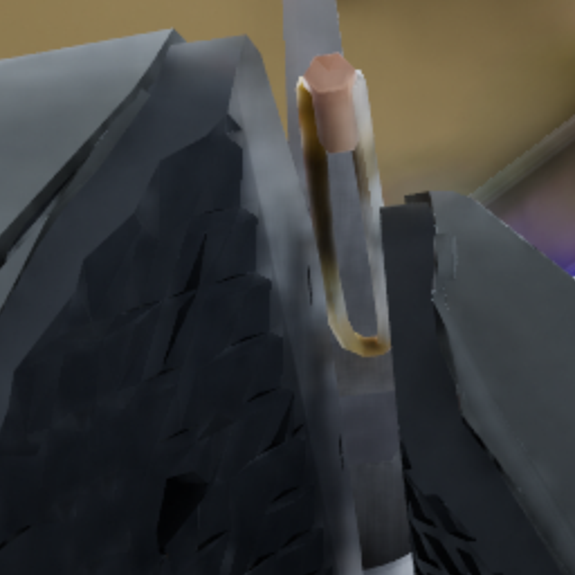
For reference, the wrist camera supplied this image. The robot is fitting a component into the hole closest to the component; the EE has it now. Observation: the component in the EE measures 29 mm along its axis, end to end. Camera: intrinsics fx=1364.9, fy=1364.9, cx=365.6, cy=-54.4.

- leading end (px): [370, 352]
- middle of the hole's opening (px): [345, 430]
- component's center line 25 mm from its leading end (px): [338, 121]
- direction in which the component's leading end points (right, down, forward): [0.06, 0.65, 0.76]
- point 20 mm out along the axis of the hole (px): [319, 270]
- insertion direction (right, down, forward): [0.05, 0.65, 0.76]
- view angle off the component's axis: 24°
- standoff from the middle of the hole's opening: 0.0011 m
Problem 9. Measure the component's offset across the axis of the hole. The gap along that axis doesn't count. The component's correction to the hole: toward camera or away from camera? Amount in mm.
Toward camera, 4.1 mm.
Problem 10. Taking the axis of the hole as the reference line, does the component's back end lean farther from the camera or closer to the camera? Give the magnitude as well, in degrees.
0°
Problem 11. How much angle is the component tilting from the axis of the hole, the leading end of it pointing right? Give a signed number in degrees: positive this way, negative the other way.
0
